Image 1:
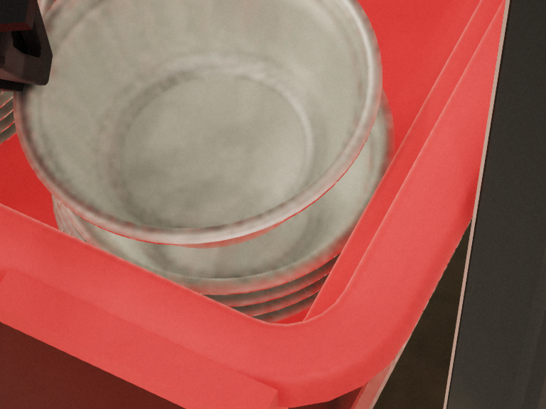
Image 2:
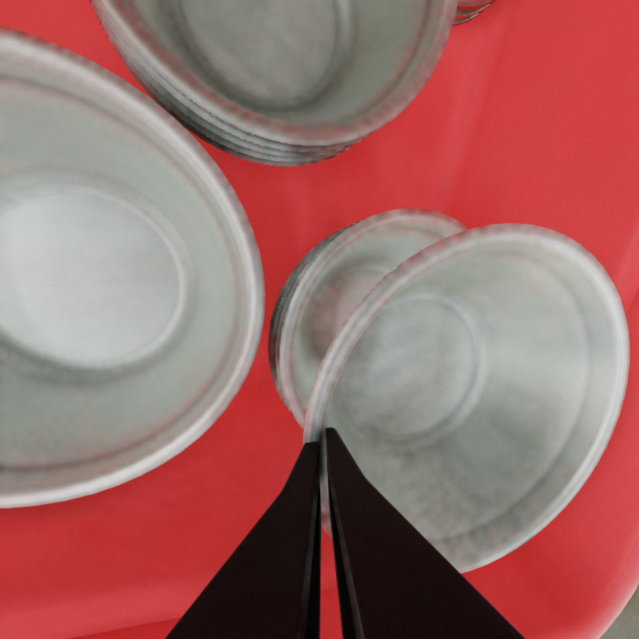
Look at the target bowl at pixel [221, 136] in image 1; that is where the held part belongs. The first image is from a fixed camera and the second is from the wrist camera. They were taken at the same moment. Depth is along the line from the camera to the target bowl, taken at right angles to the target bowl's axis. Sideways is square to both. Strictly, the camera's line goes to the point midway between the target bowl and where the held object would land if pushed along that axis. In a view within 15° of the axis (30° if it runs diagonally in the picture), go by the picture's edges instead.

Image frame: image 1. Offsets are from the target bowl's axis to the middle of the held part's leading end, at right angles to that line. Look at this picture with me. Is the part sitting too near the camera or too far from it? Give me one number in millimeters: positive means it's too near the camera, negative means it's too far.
+11.5 mm
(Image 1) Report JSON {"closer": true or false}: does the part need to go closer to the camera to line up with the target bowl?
{"closer": false}
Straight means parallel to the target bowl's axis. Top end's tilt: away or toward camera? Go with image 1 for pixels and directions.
away
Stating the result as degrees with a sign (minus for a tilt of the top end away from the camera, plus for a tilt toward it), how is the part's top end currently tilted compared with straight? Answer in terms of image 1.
-2°
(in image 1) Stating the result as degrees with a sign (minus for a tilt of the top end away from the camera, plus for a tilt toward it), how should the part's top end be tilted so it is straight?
+2°
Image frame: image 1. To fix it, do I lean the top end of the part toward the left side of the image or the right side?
Right side
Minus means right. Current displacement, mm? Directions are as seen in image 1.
4.2 mm
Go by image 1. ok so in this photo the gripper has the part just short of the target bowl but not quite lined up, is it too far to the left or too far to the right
too far to the left
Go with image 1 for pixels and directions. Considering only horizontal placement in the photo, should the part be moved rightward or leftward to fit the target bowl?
It should be moved rightward.
